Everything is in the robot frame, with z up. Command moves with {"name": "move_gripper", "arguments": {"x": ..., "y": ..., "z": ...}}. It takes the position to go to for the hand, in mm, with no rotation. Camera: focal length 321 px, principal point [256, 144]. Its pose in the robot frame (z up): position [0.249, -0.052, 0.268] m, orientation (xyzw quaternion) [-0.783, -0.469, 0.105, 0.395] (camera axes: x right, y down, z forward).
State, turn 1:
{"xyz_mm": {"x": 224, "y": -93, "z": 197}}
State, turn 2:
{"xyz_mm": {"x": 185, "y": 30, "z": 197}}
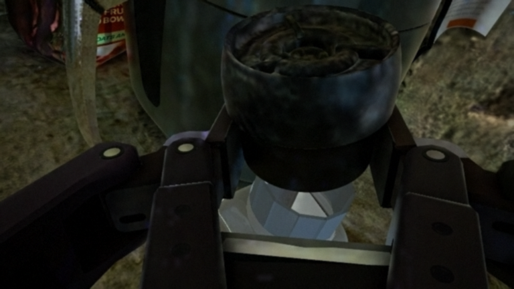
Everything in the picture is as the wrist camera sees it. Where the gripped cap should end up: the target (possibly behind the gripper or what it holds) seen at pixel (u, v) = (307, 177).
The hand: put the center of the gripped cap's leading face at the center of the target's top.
{"name": "move_gripper", "arguments": {"x": 188, "y": 37, "z": 178}}

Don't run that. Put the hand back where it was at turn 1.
{"name": "move_gripper", "arguments": {"x": 224, "y": -93, "z": 197}}
